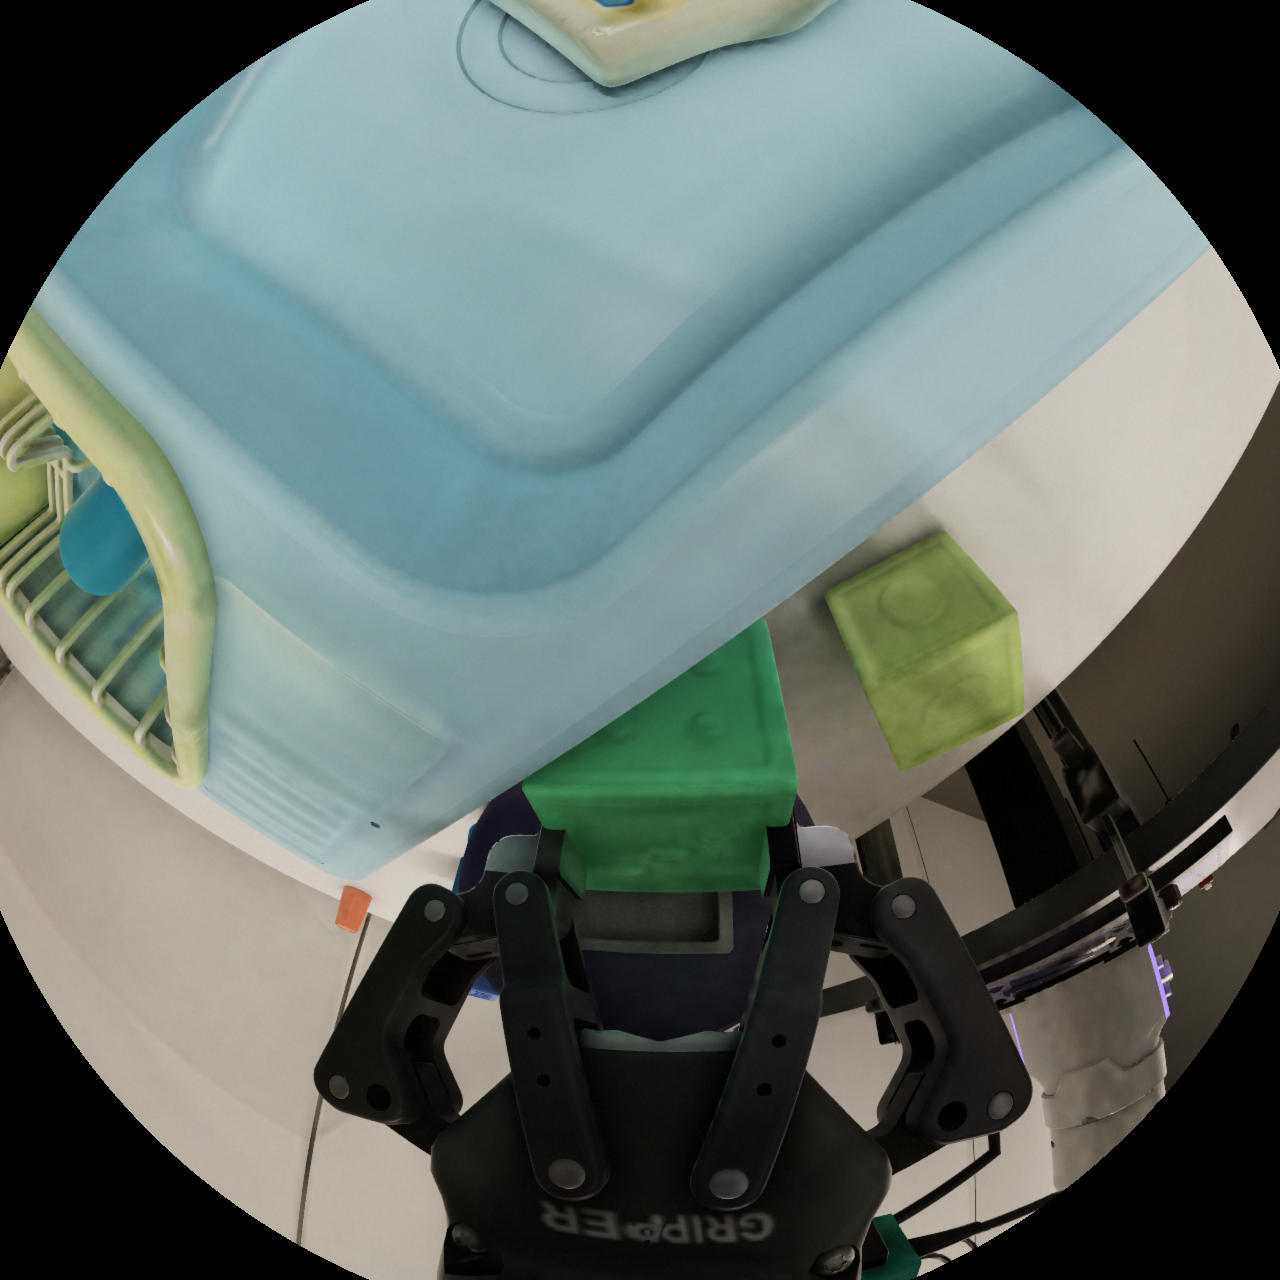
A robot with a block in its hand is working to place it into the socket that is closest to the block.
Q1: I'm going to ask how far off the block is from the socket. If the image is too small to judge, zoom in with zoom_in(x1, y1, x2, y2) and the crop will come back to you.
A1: zoom_in(420, 630, 840, 1050)
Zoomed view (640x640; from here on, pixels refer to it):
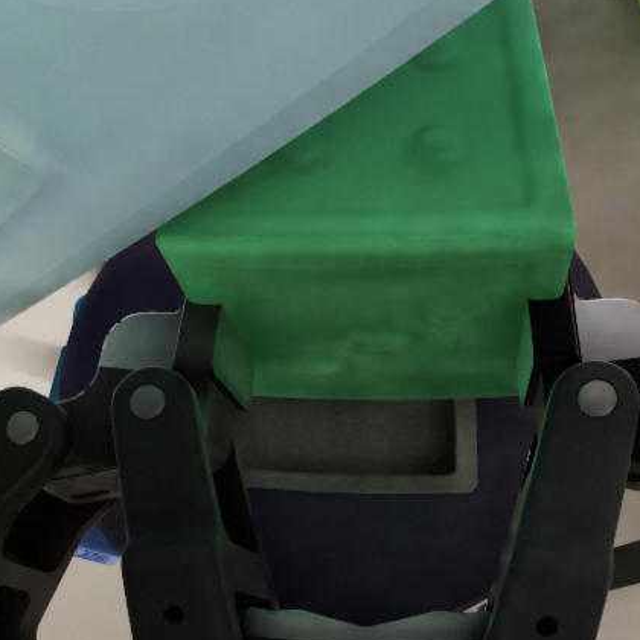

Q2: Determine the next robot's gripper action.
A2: Shift the block 16.2 mm to the left and 4.1 mm nearer to the camera. Then push it straight in.

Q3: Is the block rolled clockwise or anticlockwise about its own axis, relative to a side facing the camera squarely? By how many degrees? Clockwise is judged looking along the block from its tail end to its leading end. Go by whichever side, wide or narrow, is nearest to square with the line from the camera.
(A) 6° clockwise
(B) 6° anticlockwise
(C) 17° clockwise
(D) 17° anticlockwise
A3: A
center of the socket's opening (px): [329, 356]
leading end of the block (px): [393, 280]
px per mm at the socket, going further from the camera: 3.9
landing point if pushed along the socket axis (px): [397, 329]
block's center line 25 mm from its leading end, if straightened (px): [387, 209]
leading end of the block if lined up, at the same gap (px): [316, 310]
